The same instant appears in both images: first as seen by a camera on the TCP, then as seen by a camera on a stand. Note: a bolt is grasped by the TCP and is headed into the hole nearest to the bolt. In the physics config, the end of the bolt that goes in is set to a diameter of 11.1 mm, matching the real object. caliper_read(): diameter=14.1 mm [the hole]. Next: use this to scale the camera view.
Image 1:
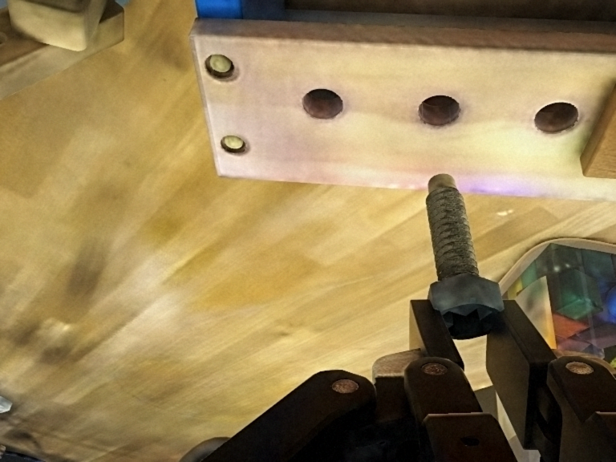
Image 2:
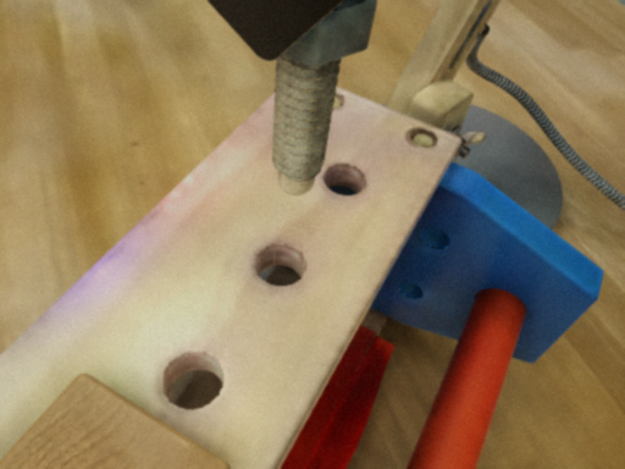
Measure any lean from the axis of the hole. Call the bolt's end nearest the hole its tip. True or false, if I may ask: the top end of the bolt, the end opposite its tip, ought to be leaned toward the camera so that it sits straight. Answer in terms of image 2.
False
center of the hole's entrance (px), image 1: [438, 111]
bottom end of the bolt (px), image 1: [441, 181]
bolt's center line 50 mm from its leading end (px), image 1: [465, 319]
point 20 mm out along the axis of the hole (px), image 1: [440, 153]
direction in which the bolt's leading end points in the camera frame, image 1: [0.01, -0.78, 0.63]
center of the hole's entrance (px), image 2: [280, 264]
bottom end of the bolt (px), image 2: [295, 182]
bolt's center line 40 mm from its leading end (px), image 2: [311, 34]
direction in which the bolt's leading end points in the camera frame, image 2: [-0.09, 0.53, 0.84]
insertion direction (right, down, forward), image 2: [-0.09, 0.62, 0.78]
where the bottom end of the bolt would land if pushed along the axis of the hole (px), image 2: [287, 266]
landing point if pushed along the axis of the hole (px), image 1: [438, 107]

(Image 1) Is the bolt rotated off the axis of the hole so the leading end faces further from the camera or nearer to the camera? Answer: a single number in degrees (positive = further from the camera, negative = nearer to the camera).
2

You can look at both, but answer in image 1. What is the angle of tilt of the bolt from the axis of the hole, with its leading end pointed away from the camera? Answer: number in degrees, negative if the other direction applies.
2

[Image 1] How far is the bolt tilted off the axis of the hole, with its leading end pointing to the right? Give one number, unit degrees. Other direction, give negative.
-6

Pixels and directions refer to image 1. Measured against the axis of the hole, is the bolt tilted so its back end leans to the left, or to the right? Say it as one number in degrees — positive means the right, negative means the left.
6
